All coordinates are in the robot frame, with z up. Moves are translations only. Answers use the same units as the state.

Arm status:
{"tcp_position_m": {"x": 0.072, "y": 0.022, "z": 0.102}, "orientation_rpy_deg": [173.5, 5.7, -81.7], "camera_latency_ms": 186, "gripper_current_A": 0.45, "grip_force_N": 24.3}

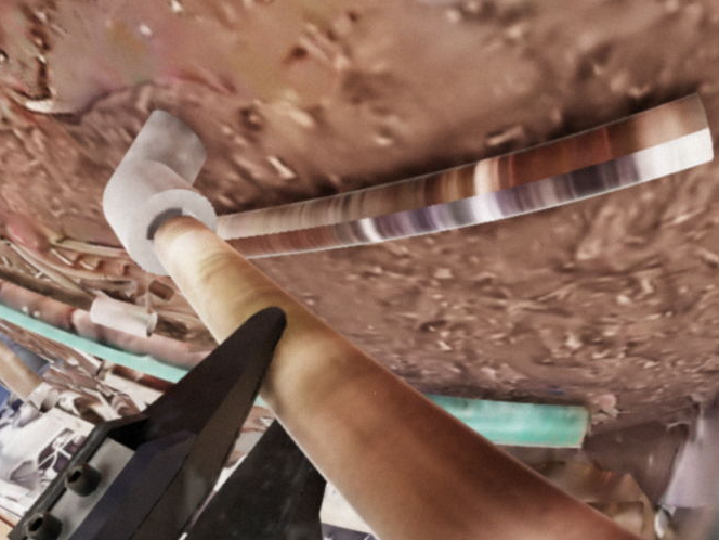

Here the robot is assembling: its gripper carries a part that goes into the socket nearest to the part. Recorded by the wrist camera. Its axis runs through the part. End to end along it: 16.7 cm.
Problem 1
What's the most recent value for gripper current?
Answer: 0.45 A
